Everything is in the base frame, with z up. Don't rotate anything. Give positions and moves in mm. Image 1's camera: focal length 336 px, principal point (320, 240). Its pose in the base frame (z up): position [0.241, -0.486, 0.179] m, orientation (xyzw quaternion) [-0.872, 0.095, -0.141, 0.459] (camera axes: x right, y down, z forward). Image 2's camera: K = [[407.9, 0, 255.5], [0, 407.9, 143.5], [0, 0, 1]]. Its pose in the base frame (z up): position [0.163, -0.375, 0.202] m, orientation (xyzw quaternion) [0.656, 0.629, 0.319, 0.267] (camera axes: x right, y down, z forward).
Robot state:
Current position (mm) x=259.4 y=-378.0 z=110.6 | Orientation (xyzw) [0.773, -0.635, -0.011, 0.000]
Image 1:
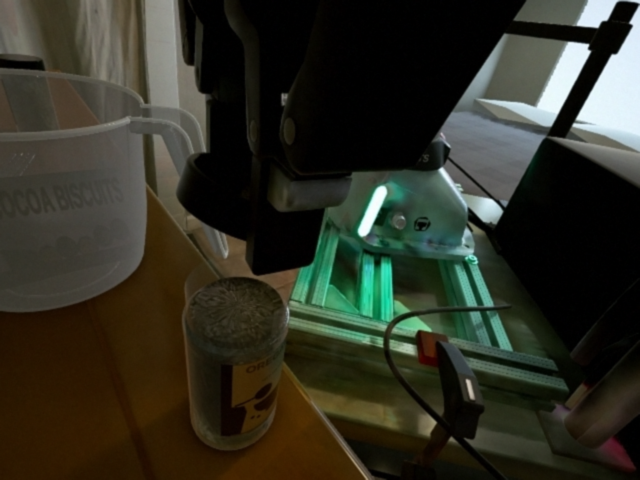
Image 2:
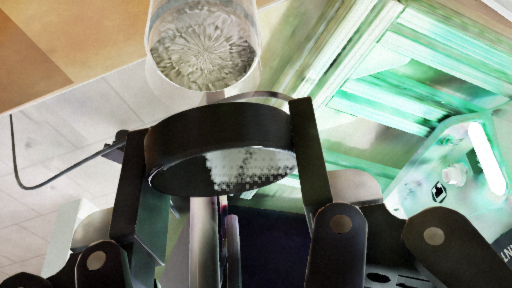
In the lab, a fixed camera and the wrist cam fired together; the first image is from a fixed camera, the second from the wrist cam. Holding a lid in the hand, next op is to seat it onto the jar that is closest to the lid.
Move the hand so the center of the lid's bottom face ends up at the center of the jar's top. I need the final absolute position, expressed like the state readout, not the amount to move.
x=259.0 y=-382.9 z=68.9

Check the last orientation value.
[0.773, -0.635, -0.011, 0.000]

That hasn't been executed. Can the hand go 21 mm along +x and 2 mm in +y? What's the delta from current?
x=21.0 y=2.0 z=0.0
